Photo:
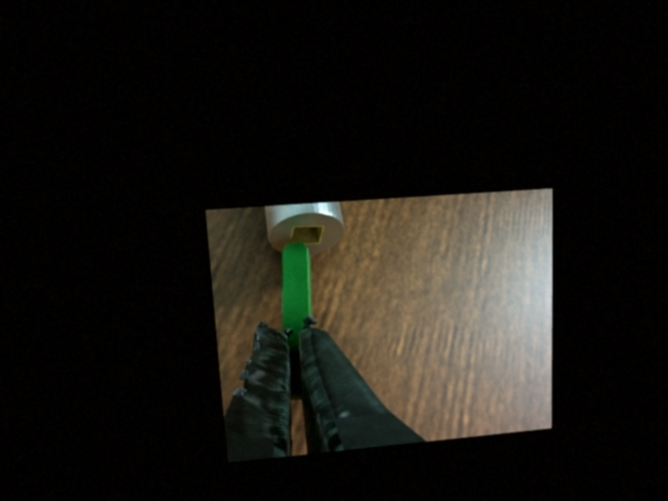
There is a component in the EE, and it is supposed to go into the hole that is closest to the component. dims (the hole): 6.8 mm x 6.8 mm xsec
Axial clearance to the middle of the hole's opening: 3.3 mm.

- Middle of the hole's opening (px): (306, 235)
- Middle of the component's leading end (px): (296, 246)
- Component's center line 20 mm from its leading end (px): (297, 324)
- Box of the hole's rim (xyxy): [291, 226, 322, 243]
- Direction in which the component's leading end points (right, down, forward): [-0.05, -0.84, 0.53]
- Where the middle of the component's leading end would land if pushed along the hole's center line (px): (294, 235)

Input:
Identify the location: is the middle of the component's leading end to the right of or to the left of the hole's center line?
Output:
Left

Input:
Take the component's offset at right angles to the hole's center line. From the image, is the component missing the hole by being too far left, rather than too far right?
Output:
Yes

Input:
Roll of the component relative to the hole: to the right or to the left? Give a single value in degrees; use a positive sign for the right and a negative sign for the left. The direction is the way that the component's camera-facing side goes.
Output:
-14

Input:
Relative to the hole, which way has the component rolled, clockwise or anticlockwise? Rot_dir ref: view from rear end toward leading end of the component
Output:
Anticlockwise

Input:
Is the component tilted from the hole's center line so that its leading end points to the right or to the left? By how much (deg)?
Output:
Right, 6°

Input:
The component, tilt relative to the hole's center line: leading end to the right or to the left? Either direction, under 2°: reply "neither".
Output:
Right

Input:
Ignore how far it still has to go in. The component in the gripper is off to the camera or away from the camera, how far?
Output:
To the camera, 0.8 mm.

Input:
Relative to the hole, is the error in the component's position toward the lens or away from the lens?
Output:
Toward the lens
